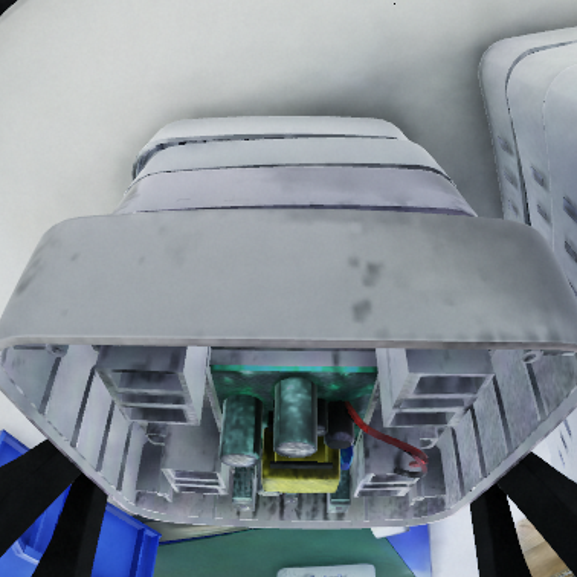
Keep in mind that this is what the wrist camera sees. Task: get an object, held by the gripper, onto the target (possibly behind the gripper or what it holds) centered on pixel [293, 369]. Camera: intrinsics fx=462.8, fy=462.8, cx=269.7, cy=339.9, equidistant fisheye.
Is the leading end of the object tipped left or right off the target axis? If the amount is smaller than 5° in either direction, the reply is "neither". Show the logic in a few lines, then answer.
Leading end at [293, 375]
20 mm back along its center line: [292, 459]
If it were straight, that would be at [293, 448]
The difference has a component of 1.3 px left
At about 5.04 px/mm, that's 1.3 / 5.04 = 0.3 mm
Its back end leans asin(0.3 / 20) = 1° that way, so its leading end points right
=> neither
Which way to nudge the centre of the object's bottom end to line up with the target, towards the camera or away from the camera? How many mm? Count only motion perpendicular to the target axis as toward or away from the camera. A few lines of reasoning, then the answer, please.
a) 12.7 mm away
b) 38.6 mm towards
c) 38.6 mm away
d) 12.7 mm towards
Leading end at [293, 375], target at [293, 369]
Gap along the axis ≈ 14.6 mm
Pushed straight on, it lands at [293, 332]
Its miss has a component of 36.3 px towards the camera
Scale that way ≈ 2.86 px/mm
Offset = 36.3 / 2.86 = 12.7 mm
=> a
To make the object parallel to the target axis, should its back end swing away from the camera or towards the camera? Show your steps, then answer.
If it were straight, the object would be seen about 46° from end-on
It's seen about 59° from end-on
Its back end leans 59 - 46 = 13° away from the camera, so its leading end points towards the camera
=> Towards
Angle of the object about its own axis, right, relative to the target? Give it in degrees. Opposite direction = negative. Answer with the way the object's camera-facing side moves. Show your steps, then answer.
Across its leading end, its midline runs from [97, 370] to [488, 375]
Matched to the target, that would run from [98, 372] to [489, 373]
So it's rolled about 1° right
=> 1
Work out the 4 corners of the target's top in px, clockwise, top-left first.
[76, 215], [507, 209], [428, 463], [159, 463]
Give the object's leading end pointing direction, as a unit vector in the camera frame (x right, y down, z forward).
[0.04, -0.81, 0.58]
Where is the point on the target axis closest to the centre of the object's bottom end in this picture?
[293, 411]
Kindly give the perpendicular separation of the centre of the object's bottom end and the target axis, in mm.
12.7
